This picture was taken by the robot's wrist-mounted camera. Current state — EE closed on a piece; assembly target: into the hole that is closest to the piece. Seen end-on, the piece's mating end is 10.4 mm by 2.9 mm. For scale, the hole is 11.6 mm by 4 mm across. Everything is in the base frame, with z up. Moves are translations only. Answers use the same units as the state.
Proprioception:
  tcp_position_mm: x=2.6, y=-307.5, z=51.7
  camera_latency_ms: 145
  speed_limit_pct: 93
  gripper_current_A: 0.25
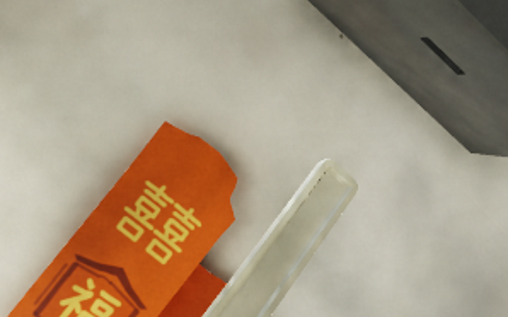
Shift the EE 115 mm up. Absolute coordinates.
x=2.6, y=-307.5, z=166.7
